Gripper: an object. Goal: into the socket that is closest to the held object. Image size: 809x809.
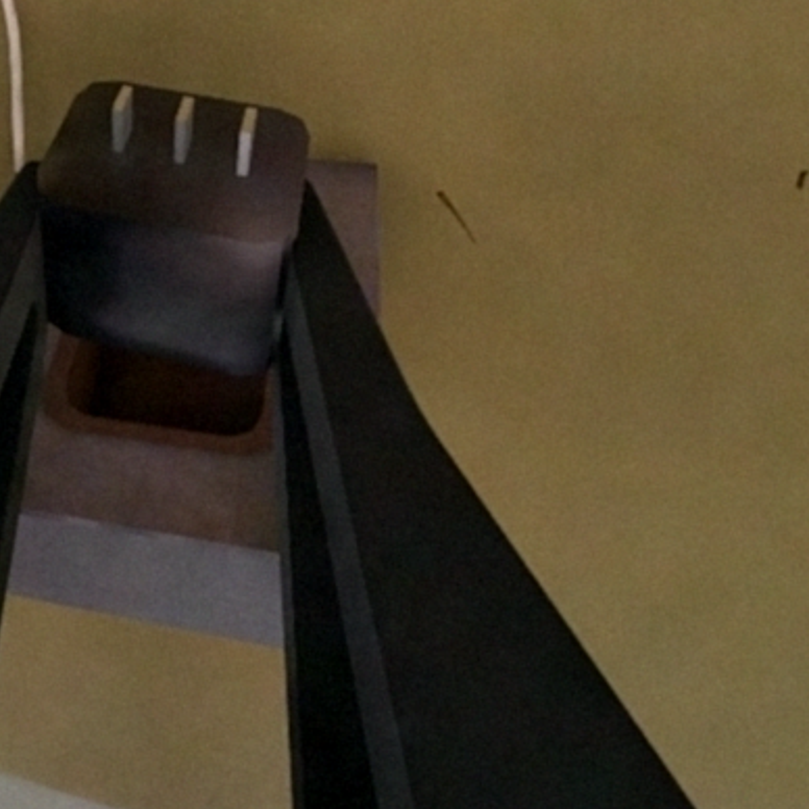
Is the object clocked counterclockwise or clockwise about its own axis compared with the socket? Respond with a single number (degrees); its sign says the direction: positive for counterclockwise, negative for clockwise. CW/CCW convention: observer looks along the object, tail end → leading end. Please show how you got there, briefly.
Across its leading end, its midline runs from [64, 256] to [286, 305]
Matched to the socket, that would run from [62, 260] to [287, 301]
So it's rolled about 3° clockwise
So: -3
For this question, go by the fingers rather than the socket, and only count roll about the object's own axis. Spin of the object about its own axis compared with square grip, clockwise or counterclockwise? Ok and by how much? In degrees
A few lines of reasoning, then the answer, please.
Across its leading end, its midline runs from [64, 256] to [286, 305]
Square in the fingers, that would run from [59, 273] to [287, 287]
So it's rolled about 11° clockwise
So: 11° clockwise
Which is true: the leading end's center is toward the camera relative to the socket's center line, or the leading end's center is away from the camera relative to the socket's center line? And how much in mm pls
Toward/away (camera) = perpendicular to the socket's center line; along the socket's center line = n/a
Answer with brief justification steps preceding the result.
Leading end at [172, 280], socket at [170, 354]
Gap along the axis ≈ 36.1 mm
Pushed straight in, it lands at [190, 448]
Its miss has a component of 95.7 px toward the camera
Scale that way ≈ 6.24 px/mm
Offset = 95.7 / 6.24 = 15.3 mm
So: 15.3 mm toward
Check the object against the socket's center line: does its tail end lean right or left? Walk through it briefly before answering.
Leading end at [172, 280]
20 mm back along its center line: [177, 160]
If it were straight, that would be at [159, 160]
The difference has a component of 17.3 px right
At about 8.92 px/mm, that's 17.3 / 8.92 = 1.9 mm
Its tail end leans asin(1.9 / 20) = 5° that way, so its leading end points left
So: right
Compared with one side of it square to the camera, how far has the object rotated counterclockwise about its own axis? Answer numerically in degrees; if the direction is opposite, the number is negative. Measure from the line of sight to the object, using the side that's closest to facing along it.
-11
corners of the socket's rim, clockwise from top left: [96, 282], [274, 302], [260, 441], [56, 410]
